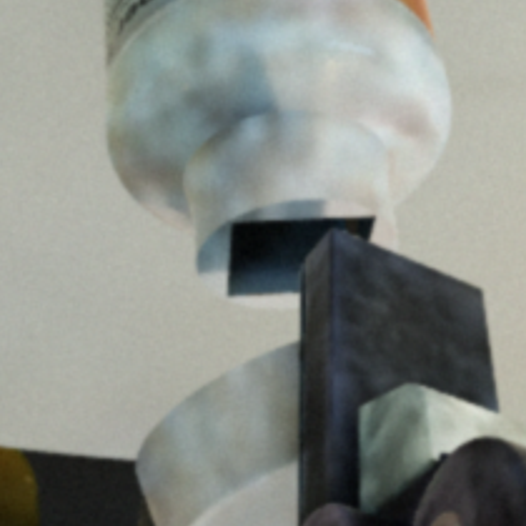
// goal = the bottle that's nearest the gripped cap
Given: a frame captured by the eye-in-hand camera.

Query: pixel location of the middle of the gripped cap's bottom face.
(286, 416)

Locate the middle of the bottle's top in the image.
(298, 258)

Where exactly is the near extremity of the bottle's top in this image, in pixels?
(291, 199)

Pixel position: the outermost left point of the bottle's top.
(195, 271)

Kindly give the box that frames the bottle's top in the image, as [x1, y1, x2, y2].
[197, 199, 399, 309]

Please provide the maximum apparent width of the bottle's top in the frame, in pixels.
204

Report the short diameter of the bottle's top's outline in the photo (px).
107

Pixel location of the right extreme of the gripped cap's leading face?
(428, 358)

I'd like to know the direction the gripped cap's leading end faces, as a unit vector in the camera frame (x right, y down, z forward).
[-0.40, -0.81, 0.44]

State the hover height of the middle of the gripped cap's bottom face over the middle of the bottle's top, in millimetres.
33

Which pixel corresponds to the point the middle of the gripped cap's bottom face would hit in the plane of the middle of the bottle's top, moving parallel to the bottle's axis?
(260, 202)

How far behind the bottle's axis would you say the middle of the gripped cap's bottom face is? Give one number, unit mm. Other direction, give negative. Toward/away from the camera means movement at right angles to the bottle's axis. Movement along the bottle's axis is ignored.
-16

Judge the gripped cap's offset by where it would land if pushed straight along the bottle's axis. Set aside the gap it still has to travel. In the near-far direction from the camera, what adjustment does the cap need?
Move it farther from the camera.
